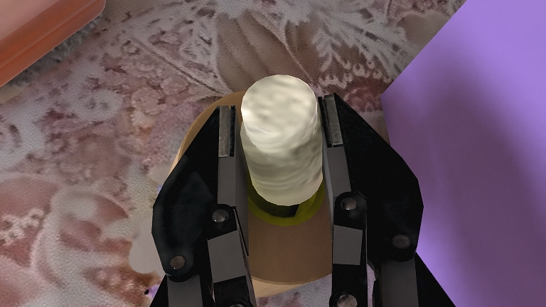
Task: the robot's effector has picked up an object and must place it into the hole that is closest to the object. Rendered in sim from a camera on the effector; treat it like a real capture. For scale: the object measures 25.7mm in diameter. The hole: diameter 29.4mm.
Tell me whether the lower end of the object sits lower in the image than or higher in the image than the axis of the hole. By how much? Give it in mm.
0 mm

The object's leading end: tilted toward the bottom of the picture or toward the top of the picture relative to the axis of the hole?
Down

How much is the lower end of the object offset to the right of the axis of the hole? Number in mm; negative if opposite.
0

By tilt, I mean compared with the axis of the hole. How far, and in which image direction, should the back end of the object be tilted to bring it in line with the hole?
24° to the right

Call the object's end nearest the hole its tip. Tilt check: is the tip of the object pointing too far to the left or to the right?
right

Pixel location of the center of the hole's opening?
[281, 178]

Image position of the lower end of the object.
[287, 174]

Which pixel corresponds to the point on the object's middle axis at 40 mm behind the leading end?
[279, 110]

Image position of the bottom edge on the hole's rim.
[281, 217]

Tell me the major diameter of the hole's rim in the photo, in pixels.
81 px

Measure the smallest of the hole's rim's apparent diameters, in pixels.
70 px

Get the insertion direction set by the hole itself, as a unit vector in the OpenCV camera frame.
[-0.33, 0.37, 0.86]

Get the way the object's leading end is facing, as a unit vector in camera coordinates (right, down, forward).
[0.08, 0.51, 0.86]

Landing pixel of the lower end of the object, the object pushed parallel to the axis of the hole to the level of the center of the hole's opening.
[282, 179]
